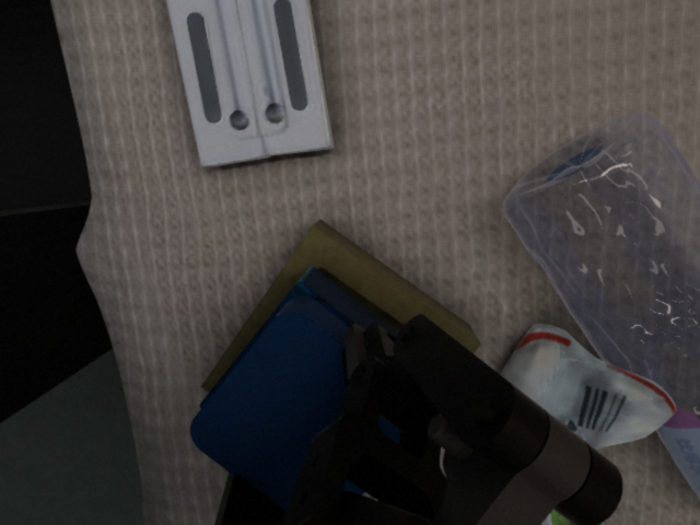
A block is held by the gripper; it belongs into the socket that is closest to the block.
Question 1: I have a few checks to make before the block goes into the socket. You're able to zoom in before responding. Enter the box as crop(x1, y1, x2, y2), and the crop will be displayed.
crop(160, 105, 580, 525)
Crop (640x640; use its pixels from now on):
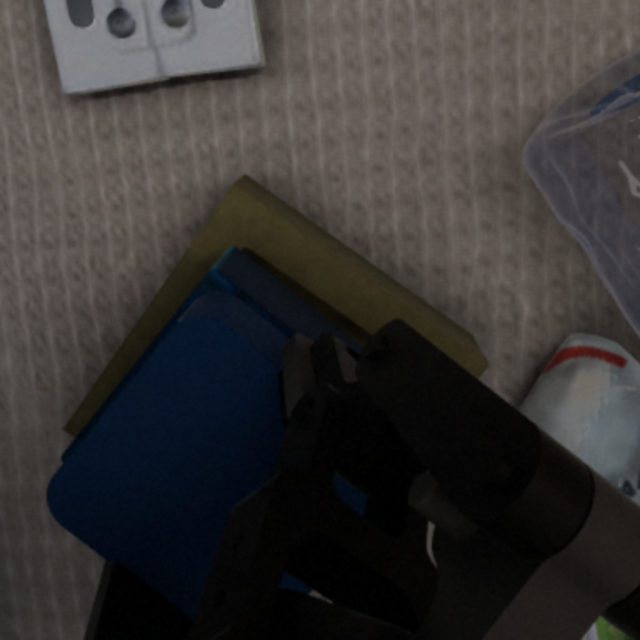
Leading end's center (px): (251, 396)
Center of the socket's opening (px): (272, 396)
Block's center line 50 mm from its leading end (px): (225, 472)
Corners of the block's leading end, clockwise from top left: (232, 243), (408, 383), (269, 541), (100, 409)
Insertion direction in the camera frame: [0.06, -0.18, 0.98]
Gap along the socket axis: 4.0 mm
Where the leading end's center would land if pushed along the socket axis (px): (252, 391)
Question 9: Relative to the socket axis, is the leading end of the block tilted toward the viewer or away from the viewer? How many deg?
Away, 1°
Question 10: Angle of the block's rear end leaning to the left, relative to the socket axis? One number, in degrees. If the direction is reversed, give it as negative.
+1
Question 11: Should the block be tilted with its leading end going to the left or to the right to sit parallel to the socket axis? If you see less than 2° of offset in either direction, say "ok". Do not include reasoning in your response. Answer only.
ok
